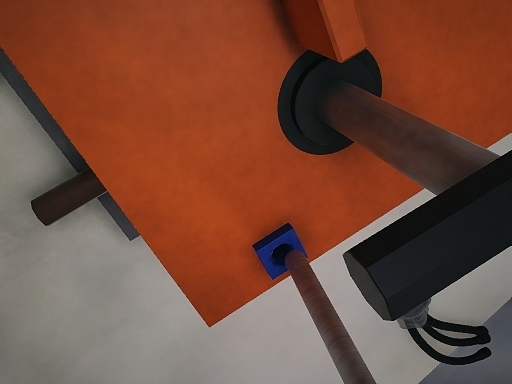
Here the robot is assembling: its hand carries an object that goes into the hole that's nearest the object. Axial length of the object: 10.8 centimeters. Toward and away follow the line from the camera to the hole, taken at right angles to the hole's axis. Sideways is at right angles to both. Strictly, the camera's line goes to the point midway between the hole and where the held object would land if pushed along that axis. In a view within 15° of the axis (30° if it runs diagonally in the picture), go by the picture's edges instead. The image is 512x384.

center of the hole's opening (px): (283, 254)
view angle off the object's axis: 40°

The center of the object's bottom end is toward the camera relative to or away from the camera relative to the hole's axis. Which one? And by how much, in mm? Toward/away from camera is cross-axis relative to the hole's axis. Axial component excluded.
toward, 0.2 mm

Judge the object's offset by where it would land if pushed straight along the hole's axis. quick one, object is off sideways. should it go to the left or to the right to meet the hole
to the left

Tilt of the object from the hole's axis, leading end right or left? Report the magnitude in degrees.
right, 7°

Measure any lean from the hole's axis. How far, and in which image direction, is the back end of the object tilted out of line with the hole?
7° to the left
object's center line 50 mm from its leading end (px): (342, 349)
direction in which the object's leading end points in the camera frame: [-0.24, -0.47, 0.85]
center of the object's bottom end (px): (292, 254)
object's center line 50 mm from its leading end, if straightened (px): (362, 341)
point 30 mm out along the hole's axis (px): (319, 301)
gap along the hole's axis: 3.2 mm
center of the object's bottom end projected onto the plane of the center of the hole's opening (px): (288, 249)
